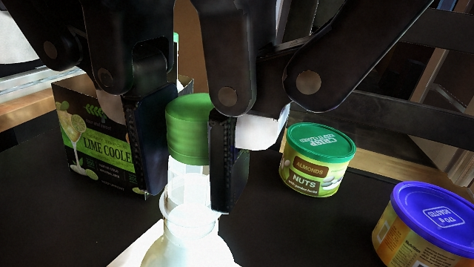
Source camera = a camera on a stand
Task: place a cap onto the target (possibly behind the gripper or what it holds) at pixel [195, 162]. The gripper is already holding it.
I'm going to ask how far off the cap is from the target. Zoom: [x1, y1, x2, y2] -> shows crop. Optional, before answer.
[130, 90, 260, 220]
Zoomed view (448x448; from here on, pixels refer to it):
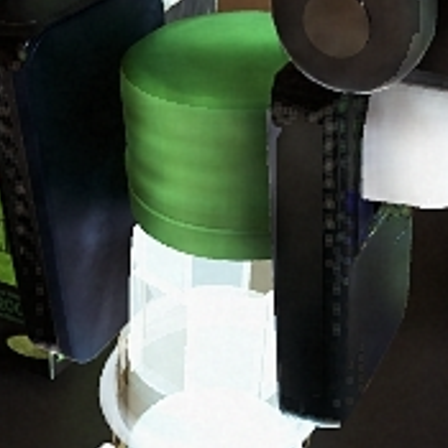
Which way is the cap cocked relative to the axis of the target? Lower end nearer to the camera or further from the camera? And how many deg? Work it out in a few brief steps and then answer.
If it were straight, the cap would be seen about 57° from end-on
It's seen about 59° from end-on
Its top leans 59 - 57 = 2° further from the camera, so its lower end points nearer to the camera
Final answer: nearer, 2°
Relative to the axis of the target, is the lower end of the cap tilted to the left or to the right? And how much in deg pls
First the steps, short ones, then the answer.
Lower end at (250, 194)
10 mm back along its center line: (247, 114)
If it were straight, that would be at (257, 115)
The difference has a component of 9.3 px to the left
At about 9.54 px/mm, that's 9.3 / 9.54 = 1.0 mm
Its top leans asin(1.0 / 10) = 6° that way, so its lower end points to the right
Final answer: right, 6°
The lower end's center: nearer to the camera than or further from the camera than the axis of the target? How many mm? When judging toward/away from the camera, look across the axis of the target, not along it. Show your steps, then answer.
Lower end at (250, 194), target at (224, 248)
Gap along the axis ≈ 3.8 mm
Pushed straight on, it lands at (248, 222)
Its miss has a component of 27.4 px further from the camera
Scale that way ≈ 5.25 px/mm
Offset = 27.4 / 5.25 = 5.2 mm
Final answer: further, 5.2 mm
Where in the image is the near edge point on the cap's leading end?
(246, 262)
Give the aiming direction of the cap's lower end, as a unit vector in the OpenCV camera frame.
[-0.03, 0.88, 0.48]
